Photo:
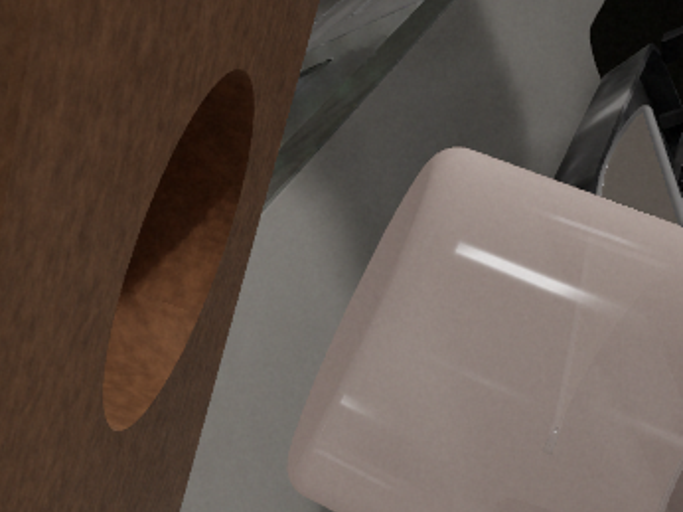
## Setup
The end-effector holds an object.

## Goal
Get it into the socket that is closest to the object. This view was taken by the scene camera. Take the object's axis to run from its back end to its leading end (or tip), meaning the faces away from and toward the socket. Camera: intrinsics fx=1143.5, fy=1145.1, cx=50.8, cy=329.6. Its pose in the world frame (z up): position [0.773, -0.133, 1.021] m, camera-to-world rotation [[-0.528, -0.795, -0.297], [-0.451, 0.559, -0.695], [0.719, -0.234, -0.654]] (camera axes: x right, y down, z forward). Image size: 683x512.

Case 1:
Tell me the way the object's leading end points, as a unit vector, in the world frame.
[0.76, 0.07, -0.65]

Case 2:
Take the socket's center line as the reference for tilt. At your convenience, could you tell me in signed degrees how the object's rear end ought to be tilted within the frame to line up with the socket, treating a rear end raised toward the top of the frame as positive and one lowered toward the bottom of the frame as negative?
+5°

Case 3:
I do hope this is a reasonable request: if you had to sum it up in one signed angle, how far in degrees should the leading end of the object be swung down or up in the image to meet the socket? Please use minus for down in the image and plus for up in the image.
-5°

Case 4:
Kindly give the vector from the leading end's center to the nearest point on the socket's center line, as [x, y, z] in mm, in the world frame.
[-0.2, -0.2, -0.2]

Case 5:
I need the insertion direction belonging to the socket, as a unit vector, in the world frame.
[0.65, 0.00, -0.76]

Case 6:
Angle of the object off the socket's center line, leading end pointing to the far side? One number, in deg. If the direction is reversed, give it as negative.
-8

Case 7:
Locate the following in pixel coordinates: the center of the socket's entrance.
(183, 255)

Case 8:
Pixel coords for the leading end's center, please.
(356, 313)

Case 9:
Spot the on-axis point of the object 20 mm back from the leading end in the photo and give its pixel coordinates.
(519, 385)

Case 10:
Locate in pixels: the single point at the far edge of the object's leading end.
(345, 307)

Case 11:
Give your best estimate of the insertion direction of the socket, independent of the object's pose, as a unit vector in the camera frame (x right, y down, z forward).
[-0.89, -0.34, 0.31]

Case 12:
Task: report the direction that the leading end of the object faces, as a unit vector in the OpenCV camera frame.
[-0.90, -0.41, 0.15]

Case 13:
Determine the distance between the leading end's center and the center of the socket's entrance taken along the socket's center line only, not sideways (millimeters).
22.0 mm

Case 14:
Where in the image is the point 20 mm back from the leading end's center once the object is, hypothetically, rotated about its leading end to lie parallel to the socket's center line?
(529, 373)

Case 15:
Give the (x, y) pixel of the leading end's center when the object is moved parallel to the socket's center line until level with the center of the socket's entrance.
(183, 254)
